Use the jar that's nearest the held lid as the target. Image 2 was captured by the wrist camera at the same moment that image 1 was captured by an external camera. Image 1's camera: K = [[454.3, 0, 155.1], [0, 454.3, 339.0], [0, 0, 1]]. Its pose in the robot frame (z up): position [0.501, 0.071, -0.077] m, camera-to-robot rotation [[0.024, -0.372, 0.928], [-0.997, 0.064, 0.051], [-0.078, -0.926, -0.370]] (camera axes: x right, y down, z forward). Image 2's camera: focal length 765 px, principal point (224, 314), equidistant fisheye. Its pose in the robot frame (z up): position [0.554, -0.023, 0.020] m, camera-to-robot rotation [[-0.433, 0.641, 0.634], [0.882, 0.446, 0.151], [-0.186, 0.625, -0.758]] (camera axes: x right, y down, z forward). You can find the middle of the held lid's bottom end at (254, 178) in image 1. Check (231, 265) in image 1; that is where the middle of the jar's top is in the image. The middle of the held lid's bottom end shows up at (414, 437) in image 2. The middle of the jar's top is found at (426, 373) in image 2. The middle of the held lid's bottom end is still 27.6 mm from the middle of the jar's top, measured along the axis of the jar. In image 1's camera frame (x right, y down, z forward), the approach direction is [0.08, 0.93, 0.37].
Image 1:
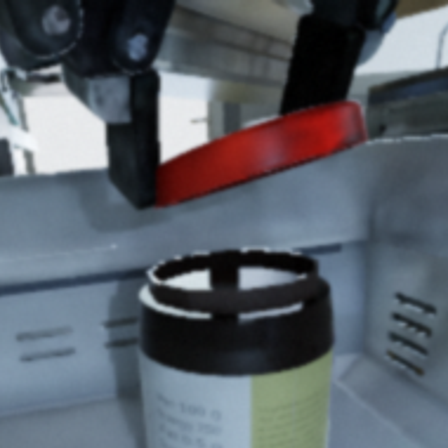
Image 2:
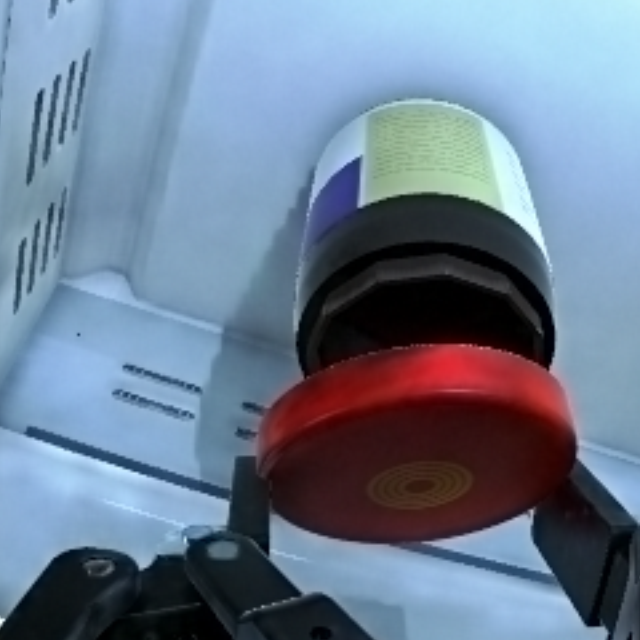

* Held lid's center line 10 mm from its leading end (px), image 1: (246, 144)
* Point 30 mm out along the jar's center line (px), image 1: (229, 171)
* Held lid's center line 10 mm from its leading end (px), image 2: (419, 481)
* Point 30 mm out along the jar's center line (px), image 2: (426, 472)
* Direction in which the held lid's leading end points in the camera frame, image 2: [0.04, -0.78, 0.63]
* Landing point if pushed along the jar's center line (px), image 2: (415, 347)
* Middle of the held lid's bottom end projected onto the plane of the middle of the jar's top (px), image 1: (254, 267)
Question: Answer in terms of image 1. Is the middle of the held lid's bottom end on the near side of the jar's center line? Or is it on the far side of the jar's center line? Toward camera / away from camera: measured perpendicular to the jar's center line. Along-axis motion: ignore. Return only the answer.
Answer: Near side
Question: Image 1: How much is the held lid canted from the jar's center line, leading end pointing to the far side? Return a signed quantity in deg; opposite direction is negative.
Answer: -5
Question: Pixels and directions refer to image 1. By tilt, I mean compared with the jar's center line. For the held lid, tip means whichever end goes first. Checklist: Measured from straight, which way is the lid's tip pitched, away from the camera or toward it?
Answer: The tip is pitched 5° toward the camera.
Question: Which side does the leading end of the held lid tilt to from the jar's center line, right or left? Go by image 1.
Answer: Right
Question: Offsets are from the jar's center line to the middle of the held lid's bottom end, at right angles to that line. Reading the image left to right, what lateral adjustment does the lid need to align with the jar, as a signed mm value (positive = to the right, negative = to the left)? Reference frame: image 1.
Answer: -7.5 mm
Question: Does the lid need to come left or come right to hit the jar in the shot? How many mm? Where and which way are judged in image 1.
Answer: Left, 7.5 mm
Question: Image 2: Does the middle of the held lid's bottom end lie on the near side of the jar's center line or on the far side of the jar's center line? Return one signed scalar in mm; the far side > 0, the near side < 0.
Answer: -8.1
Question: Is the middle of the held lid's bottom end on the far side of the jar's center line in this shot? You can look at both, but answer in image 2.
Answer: No
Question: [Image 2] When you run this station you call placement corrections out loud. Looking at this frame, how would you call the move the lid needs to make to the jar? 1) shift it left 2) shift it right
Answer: 2
